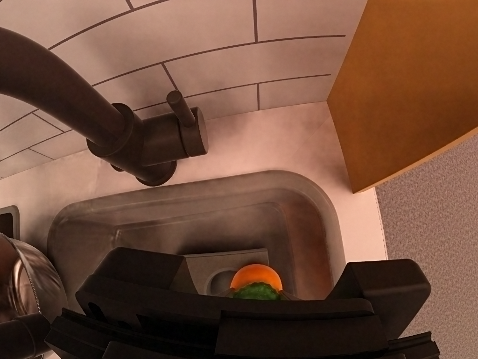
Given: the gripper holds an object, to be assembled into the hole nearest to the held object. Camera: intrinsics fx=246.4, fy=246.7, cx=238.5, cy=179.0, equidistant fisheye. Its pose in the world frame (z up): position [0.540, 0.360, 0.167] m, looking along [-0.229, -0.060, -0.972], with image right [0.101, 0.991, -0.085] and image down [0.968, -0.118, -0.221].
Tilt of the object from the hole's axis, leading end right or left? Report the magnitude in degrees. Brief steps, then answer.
Leading end at [256, 286]
20 mm back along its center line: [255, 295]
If it were straight, that would be at [256, 292]
The difference has a component of 0.2 px left
At about 1.49 px/mm, that's 0.2 / 1.49 = 0.1 mm
Its tail end leans asin(0.1 / 20) = 0° that way
Answer: 0°
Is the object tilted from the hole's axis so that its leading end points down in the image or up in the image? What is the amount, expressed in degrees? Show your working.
Leading end at [256, 286]
20 mm back along its center line: [255, 295]
If it were straight, that would be at [256, 292]
The difference has a component of 2.9 px down in the image
At about 1.4 px/mm, that's 2.9 / 1.4 = 2.1 mm
Its tail end leans asin(2.1 / 20) = 6° that way, so its leading end points up in the image
Answer: Up, 6°
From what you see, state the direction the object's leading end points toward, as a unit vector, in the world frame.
[-0.10, 0.02, -0.99]
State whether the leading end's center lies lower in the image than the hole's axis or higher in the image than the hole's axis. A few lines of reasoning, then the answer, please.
Leading end at [256, 286], hole at [230, 293]
Gap along the axis ≈ 7.0 mm
Pushed straight in, it lands at [256, 284]
Its miss has a component of 9.0 px up in the image
Scale that way ≈ 1.21 px/mm
Offset = 9.0 / 1.21 = 7.4 mm
Answer: Higher
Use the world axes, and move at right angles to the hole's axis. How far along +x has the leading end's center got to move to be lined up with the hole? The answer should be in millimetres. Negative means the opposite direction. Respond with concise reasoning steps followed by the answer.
Move right ≈ -20.7 mm, along [0.10, 0.99, 0.00]
Move down in the image ≈ 7.4 mm, along [0.99, -0.10, 0.00]
x: -20.7 × 0.1 + 7.4 × 0.99 = 5.3 mm
Answer: 5.3
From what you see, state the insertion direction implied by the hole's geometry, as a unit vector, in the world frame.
[0.00, 0.00, -1.00]
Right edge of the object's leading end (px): [281, 286]
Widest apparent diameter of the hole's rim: 48 px
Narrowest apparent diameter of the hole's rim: 45 px
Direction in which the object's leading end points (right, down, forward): [0.09, 0.12, 0.99]
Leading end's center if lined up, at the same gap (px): [229, 295]
